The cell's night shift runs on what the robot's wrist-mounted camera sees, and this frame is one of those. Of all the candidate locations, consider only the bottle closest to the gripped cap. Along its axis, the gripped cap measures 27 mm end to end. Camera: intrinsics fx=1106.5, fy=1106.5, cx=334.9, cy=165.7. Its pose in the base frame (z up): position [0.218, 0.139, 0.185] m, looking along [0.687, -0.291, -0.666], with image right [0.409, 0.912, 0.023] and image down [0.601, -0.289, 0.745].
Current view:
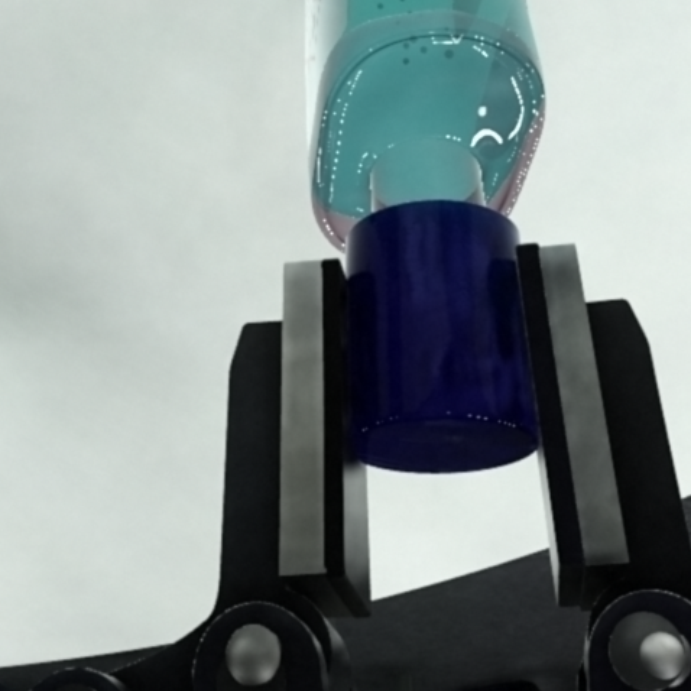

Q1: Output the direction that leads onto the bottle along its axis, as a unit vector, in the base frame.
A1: [0.00, 0.00, -1.00]

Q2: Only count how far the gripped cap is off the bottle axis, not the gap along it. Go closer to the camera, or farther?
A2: Farther.

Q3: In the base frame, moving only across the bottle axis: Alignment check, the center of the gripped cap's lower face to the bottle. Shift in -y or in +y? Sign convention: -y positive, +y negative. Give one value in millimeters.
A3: 0.8

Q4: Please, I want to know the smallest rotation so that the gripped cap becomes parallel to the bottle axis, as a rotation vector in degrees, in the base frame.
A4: [-6, -9, 0]

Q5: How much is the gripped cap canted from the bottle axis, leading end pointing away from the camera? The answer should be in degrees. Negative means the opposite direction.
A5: -10.9

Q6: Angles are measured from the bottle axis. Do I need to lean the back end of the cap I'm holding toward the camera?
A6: Yes.

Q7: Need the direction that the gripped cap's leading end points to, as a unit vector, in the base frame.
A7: [-0.16, 0.10, -0.98]

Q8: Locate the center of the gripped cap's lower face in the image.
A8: (432, 240)

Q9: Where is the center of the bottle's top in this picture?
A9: (424, 178)

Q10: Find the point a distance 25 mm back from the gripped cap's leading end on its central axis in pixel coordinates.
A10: (440, 433)

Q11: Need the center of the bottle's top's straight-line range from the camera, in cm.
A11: 15.1 cm

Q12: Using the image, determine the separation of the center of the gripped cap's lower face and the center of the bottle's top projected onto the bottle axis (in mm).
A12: 12.4 mm

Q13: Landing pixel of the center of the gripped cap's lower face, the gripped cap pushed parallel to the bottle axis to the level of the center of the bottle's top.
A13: (424, 167)

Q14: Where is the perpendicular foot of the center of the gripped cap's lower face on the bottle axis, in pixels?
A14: (432, 251)
